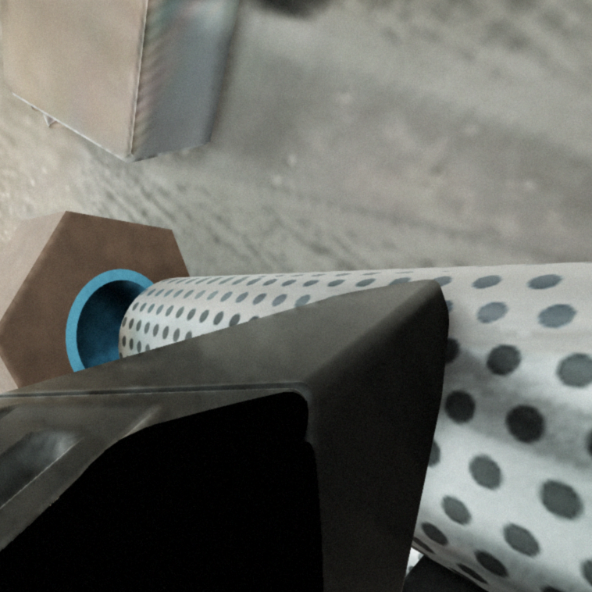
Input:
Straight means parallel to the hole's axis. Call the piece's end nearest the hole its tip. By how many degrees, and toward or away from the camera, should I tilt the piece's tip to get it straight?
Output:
20 degrees, toward the camera.
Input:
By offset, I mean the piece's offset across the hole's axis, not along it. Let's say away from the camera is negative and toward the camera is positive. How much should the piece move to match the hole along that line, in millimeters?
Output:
-7.9 mm
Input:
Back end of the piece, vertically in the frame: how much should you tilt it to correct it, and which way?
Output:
4°, up
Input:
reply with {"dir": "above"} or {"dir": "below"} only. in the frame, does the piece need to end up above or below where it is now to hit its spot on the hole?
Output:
{"dir": "above"}
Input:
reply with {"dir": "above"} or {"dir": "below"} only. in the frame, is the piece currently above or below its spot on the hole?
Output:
{"dir": "below"}
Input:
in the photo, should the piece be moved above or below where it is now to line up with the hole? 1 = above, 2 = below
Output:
1
